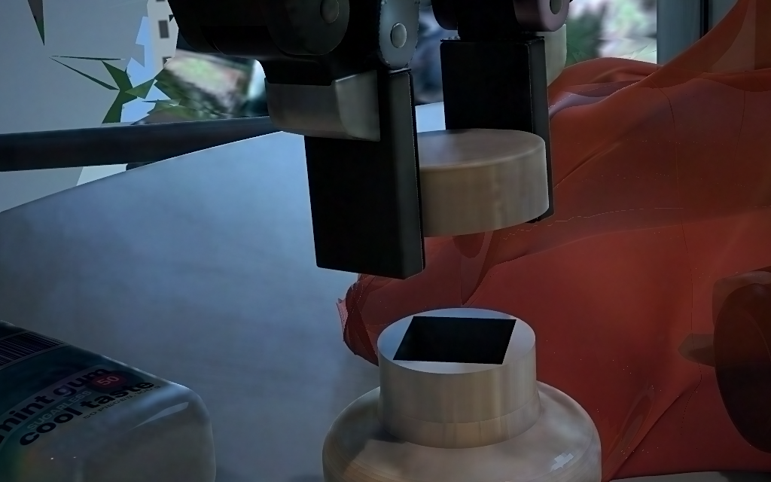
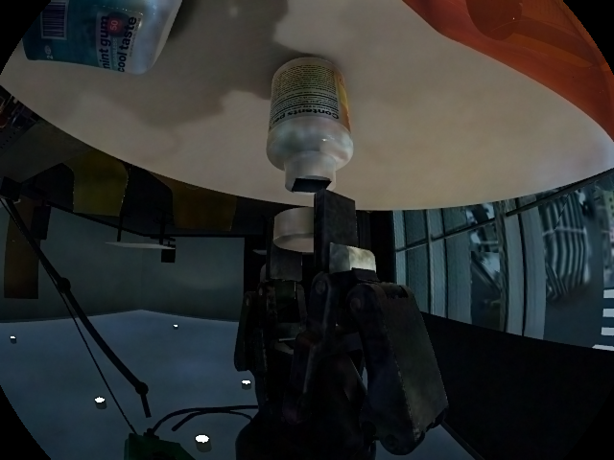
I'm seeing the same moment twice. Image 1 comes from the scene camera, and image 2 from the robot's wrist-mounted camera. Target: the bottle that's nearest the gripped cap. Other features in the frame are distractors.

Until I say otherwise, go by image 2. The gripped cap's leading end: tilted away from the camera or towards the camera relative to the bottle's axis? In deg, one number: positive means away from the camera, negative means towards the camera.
6
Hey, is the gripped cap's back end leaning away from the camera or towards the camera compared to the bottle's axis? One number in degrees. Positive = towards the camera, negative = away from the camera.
6
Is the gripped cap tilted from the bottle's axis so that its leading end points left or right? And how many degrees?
Right, 2 degrees
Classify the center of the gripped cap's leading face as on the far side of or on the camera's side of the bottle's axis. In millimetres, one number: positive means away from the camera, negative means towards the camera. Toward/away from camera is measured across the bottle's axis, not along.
-7.4
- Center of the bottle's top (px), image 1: (456, 339)
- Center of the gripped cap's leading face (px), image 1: (447, 211)
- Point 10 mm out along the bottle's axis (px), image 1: (453, 291)
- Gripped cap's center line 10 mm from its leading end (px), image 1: (443, 161)
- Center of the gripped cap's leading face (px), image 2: (310, 221)
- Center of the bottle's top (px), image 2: (310, 186)
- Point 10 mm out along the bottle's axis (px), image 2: (310, 201)
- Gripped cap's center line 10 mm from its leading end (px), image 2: (310, 239)
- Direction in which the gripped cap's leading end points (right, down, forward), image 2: [0.02, -0.95, 0.31]
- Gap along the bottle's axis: 23.8 mm
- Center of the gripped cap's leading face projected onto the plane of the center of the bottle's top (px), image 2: (309, 181)
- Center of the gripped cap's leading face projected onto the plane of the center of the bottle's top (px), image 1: (452, 324)
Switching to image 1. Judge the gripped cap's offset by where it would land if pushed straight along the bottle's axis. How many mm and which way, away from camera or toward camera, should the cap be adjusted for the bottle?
7.3 mm toward the camera.
